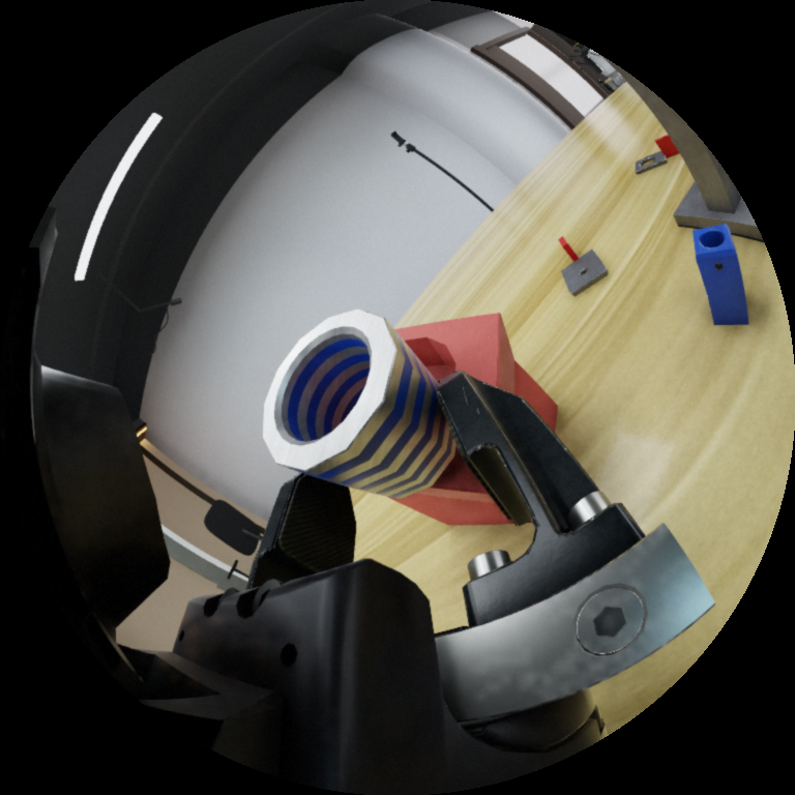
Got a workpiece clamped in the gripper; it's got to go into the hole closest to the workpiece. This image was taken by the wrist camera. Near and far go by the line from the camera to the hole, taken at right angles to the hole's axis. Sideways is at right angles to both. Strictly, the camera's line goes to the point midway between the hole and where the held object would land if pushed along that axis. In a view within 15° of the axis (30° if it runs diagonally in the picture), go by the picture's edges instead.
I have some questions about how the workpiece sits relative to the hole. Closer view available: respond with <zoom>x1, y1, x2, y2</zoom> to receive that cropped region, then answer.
<zoom>210, 240, 590, 620</zoom>
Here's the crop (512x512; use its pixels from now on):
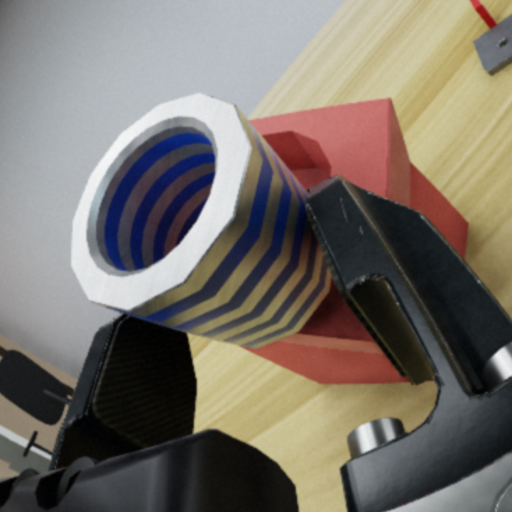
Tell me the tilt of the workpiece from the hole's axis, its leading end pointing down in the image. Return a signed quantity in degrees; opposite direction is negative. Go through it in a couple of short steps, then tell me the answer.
Leading end at (254, 264)
30 mm back along its center line: (187, 220)
If it were straight, that would be at (187, 219)
The difference has a component of 0.5 px down in the image
At about 4.56 px/mm, that's 0.5 / 4.56 = 0.1 mm
Its tail end leans asin(0.1 / 30) = 0° that way
Answer: 0
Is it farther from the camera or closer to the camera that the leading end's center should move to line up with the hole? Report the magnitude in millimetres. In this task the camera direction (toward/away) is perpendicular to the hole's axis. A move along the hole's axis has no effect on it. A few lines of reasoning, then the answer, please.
Leading end at (254, 264), hole at (263, 188)
Gap along the axis ≈ 11.1 mm
Pushed straight in, it lands at (272, 275)
Its miss has a component of 63.7 px closer to the camera
Scale that way ≈ 2.46 px/mm
Offset = 63.7 / 2.46 = 25.9 mm
Answer: Farther, 25.9 mm
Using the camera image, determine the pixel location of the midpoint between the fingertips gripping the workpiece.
(239, 243)
